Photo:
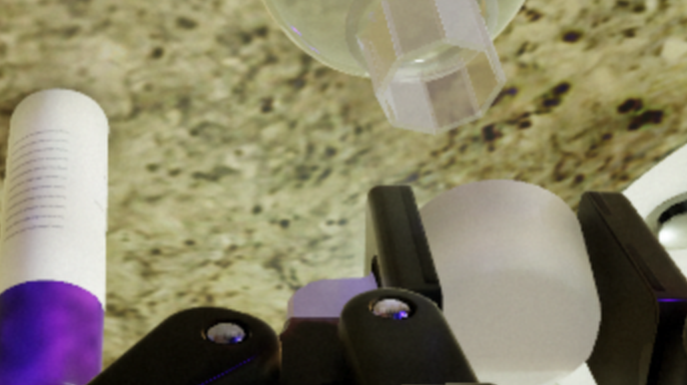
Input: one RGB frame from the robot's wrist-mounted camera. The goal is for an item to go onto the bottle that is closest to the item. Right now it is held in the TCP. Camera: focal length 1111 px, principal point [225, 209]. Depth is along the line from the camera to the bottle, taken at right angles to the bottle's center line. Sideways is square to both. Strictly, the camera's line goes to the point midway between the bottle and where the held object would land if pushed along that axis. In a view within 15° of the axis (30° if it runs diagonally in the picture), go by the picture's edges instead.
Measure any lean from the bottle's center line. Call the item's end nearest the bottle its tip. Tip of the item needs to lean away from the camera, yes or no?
No
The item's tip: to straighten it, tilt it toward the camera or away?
Toward, by 11°.
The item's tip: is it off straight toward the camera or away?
Away, by 11°.
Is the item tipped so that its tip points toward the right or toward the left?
Its tip points toward the right.
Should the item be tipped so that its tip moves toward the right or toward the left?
Its tip should move toward the left.
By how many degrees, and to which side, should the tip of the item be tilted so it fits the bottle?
5° to the left
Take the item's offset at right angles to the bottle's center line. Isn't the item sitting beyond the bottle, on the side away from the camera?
Yes
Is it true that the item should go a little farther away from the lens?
No
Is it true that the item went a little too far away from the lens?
Yes
